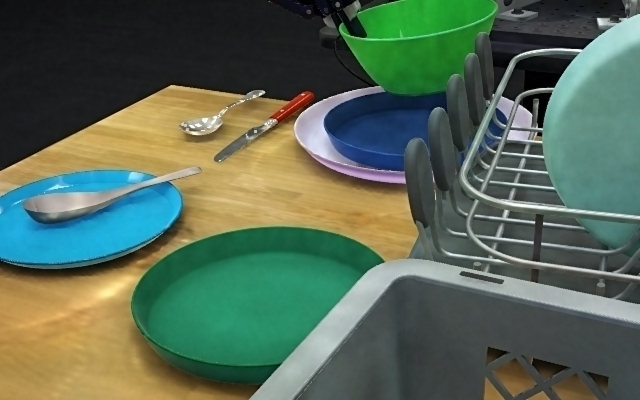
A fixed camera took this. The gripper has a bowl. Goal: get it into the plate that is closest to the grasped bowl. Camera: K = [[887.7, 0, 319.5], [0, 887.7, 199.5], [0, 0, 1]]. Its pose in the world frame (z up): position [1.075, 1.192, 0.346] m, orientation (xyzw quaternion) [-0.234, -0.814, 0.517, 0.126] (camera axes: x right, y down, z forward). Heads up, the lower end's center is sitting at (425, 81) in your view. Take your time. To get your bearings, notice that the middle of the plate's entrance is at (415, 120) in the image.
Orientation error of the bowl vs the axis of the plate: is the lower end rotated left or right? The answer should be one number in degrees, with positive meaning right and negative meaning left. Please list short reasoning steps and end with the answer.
Lower end at (425, 81)
50 mm back along its center line: (419, 34)
If it were straight, that would be at (425, 34)
The difference has a component of 6.3 px left
At about 1.0 px/mm, that's 6.3 / 1.0 = 6.3 mm
Its upper end leans asin(6.3 / 50) = 7° that way, so its lower end points right
Answer: 7

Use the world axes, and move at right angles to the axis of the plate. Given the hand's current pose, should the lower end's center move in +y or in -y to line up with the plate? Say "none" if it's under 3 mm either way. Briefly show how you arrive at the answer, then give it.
Move right ≈ -9.6 mm, along [-0.80, 0.60, 0.00]
Move away from the camera ≈ -33.2 mm, along [-0.60, -0.80, 0.00]
y: -9.6 × 0.6 + -33.2 × -0.8 = 20.8 mm
Answer: +y

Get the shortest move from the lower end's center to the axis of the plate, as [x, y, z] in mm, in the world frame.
[27.6, 20.8, 0.0]

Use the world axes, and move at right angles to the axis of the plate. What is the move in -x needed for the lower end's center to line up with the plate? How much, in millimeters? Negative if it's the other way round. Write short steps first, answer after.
Move right ≈ -9.6 mm, along [-0.80, 0.60, 0.00]
Move away from the camera ≈ -33.2 mm, along [-0.60, -0.80, 0.00]
x: -9.6 × -0.8 + -33.2 × -0.6 = 27.6 mm
Answer: -27.6

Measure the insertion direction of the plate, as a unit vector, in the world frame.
[0.00, 0.00, -1.00]

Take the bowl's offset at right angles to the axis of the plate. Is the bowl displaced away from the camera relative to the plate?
Yes

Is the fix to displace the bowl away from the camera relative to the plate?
No

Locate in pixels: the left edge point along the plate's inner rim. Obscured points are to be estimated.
(325, 120)

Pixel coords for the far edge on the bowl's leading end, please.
(425, 69)

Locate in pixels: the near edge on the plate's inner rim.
(414, 155)

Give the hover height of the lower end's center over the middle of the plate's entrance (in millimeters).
29.7 mm

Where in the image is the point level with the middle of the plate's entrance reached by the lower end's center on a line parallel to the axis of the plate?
(424, 109)

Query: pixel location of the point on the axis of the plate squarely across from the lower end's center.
(415, 92)
